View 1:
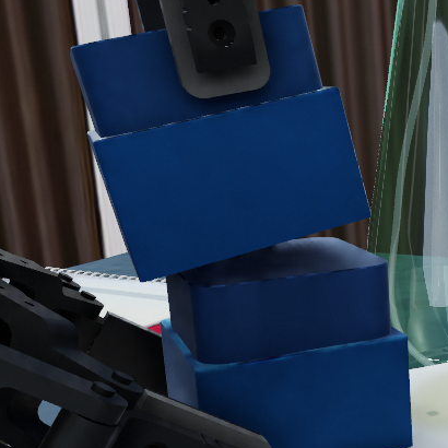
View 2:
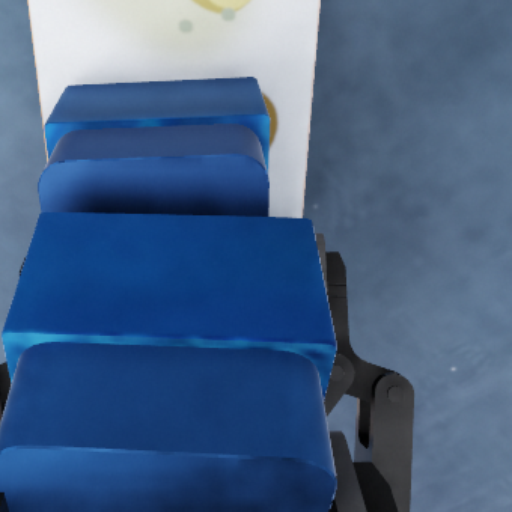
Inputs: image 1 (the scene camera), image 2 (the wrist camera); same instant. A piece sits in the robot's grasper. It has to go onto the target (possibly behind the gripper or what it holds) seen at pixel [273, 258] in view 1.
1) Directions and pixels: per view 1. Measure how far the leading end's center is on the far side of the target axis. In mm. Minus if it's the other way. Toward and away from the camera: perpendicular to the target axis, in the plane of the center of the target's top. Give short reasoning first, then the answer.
View 1: leading end at (242, 231), target at (273, 258)
View 2: leading end at (173, 311), target at (156, 259)
Let g be the gap along the axis, d the offset away from view 1's camera, and s the offset to the right in view 1
s ≈ -8.5 mm
In view 1 it looks 8.6 mm out along the axis: 0.98 g + 0.19 d = 8.6
In view 2 it looks 5.5 mm across the axis (right is positive): -1.0 d + 0.1 s = 5.5
Solving: g = 10.0 mm, d = -6.4 mm
=> -6.4
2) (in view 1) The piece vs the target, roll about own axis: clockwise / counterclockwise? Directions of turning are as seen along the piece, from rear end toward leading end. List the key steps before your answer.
Across its leading end, its midline runs from (132, 262) to (342, 203)
Matched to the target, that would run from (132, 263) to (340, 203)
So it's rolled about 3° clockwise
=> clockwise
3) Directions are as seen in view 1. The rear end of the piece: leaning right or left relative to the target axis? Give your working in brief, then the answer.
Leading end at (242, 231)
30 mm back along its center line: (212, 134)
If it were straight, that would be at (232, 131)
The difference has a component of 20.2 px left
At about 3.57 px/mm, that's 20.2 / 3.57 = 5.7 mm
Its rear end leans asin(5.7 / 30) = 11° that way, so its leading end points right
=> left
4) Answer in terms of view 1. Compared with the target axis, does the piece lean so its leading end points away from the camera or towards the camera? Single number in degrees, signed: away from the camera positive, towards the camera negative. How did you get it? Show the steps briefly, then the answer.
If it were straight, the piece would be seen about 81° from end-on
It's seen about 80° from end-on
Its rear end leans 81 - 80 = 1° towards the camera, so its leading end points away from the camera
=> +1
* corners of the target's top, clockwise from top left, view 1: (158, 253), (332, 235), (397, 263), (193, 289)
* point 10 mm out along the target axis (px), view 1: (270, 226)
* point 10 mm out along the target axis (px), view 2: (154, 280)
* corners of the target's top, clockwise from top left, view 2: (31, 161), (271, 152), (267, 346), (61, 349)
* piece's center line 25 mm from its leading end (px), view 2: (169, 390)
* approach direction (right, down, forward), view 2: [0.06, -0.45, 0.89]
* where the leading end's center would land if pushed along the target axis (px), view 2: (174, 289)
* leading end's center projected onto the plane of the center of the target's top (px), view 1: (245, 264)
